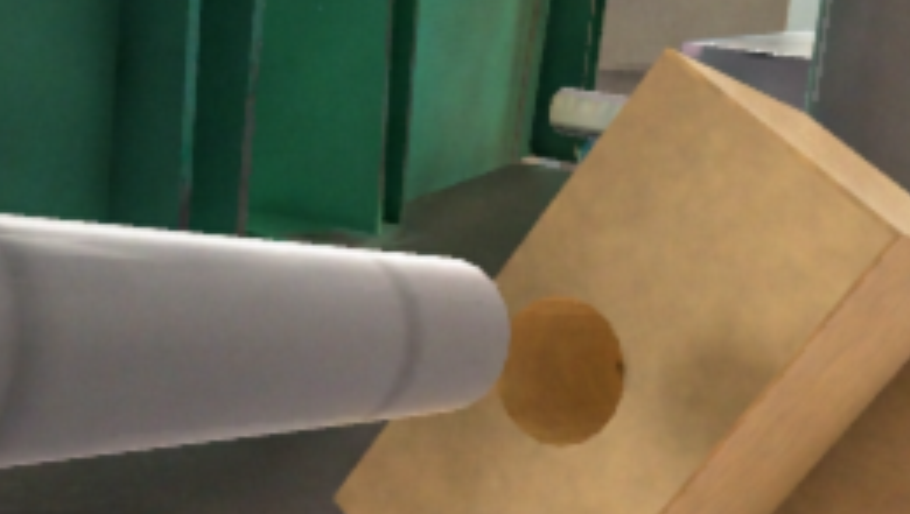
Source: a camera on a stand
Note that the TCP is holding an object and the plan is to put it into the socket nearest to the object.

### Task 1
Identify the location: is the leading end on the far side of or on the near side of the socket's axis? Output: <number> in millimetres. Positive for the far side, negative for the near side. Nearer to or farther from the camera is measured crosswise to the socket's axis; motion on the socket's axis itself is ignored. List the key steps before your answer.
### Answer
Leading end at [447, 333], socket at [557, 370]
Gap along the axis ≈ 15.6 mm
Pushed straight in, it lands at [555, 334]
Its miss has a component of 1.5 px to the far side
Scale that way ≈ 10.46 px/mm
Offset = 1.5 / 10.46 = 0.1 mm
=> 0.1

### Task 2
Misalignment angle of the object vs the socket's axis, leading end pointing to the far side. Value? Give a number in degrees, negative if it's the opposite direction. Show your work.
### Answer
If it were straight, the object would be seen about 35° from end-on
It's seen about 31° from end-on
Its back end leans 35 - 31 = 4° to the near side, so its leading end points to the far side
=> 4

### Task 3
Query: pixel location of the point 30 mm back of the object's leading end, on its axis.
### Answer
[137, 337]

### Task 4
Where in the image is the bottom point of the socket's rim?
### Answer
[560, 446]

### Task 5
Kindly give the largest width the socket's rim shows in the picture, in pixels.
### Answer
150 px

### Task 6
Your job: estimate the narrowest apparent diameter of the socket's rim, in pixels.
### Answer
128 px

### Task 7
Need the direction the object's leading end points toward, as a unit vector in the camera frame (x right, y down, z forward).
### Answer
[0.48, 0.11, 0.87]

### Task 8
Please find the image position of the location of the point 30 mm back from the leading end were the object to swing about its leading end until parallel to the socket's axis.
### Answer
[107, 332]
